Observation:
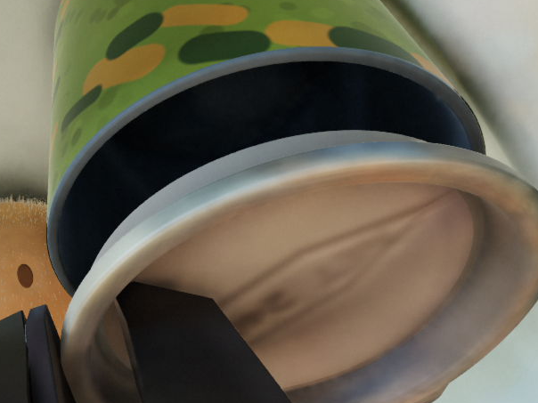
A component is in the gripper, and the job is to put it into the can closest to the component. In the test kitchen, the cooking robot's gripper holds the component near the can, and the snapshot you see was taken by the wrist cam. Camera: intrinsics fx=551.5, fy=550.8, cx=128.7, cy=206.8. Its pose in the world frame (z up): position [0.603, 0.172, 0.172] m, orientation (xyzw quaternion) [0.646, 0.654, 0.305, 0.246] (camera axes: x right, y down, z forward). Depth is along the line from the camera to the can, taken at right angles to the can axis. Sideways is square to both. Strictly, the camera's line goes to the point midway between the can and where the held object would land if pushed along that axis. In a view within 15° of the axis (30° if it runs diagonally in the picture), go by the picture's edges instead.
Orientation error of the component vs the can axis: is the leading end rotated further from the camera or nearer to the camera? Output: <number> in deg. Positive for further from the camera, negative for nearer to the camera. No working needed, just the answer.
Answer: 0.6
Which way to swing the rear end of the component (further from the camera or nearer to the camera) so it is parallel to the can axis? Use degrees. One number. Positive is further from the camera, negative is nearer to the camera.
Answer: 0.6
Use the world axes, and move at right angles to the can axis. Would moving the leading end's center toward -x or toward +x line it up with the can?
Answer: -x
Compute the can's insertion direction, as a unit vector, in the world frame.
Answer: [0.00, 0.00, -1.00]
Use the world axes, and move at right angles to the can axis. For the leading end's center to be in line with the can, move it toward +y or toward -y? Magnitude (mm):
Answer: 2.3 mm -y
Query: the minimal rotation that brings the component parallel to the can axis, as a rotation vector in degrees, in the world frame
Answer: [4, 2, 0]
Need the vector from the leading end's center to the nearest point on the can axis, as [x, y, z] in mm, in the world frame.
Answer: [-4.1, -2.3, 0.0]
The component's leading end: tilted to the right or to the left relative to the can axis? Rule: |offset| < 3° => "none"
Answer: left
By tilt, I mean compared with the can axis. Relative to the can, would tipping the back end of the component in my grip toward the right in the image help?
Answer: No
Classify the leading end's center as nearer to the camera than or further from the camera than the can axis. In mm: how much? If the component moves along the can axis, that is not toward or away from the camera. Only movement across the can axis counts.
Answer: 4.7 mm further
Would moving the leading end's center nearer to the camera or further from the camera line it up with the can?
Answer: nearer
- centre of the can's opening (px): (260, 239)
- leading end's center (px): (281, 293)
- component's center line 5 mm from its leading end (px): (293, 321)
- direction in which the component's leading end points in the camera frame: [-0.14, -0.69, 0.71]
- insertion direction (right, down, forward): [-0.07, -0.72, 0.69]
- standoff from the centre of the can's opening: 6.9 mm
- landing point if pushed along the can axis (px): (269, 256)
